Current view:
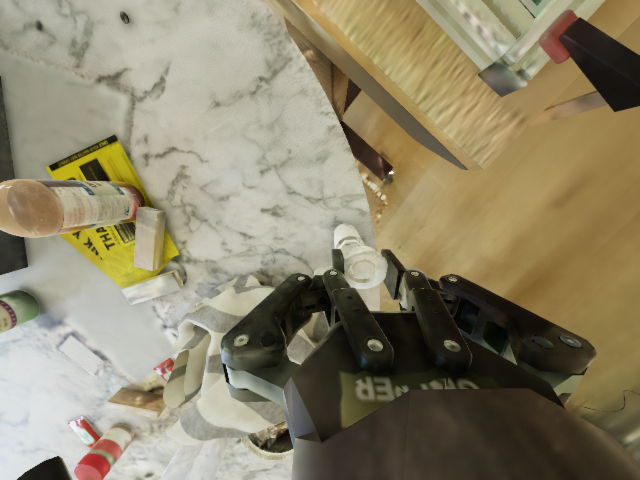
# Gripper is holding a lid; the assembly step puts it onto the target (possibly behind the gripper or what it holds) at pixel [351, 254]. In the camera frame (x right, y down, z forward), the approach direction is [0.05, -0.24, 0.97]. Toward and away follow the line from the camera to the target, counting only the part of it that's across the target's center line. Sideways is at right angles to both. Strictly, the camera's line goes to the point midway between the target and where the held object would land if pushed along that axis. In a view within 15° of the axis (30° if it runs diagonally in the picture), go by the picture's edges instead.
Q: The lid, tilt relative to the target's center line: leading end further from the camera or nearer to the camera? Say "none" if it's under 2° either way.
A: nearer

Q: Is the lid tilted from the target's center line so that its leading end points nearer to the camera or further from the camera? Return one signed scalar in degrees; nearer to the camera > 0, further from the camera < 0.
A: +18.4
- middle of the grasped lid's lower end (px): (361, 261)
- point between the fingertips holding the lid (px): (359, 259)
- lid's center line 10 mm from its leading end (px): (363, 269)
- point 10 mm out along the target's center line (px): (352, 258)

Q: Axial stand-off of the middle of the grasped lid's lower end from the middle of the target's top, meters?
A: Can't tell exactly at this size: roughly 0.0110 to 0.0310 m. A closer look would help.
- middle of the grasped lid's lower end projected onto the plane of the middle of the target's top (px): (357, 252)
